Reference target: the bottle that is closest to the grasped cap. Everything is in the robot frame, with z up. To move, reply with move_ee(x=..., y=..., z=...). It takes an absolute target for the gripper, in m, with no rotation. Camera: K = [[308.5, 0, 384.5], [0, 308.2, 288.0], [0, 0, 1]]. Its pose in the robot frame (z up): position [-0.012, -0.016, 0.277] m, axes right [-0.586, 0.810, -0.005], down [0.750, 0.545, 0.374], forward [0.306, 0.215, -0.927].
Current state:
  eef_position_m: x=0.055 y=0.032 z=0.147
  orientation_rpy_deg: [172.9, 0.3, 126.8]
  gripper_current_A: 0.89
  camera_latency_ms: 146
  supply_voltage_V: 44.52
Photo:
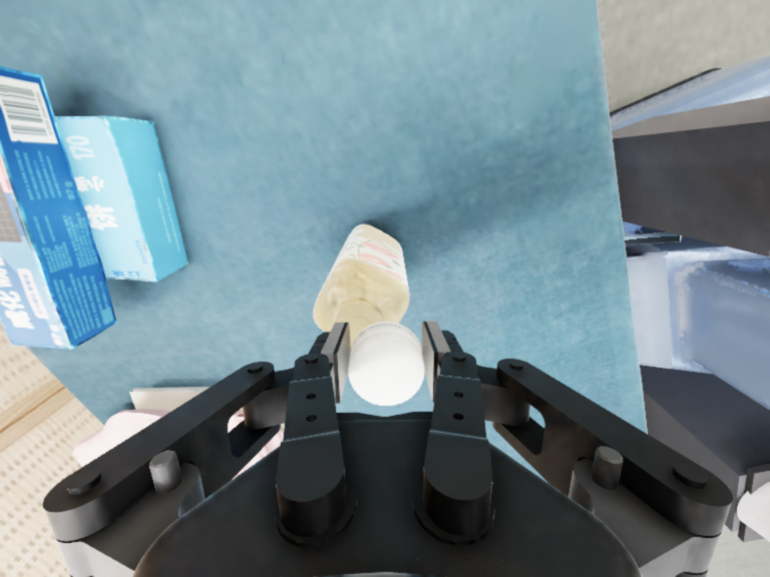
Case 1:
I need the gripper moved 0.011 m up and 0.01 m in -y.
move_ee(x=0.055, y=0.022, z=0.158)
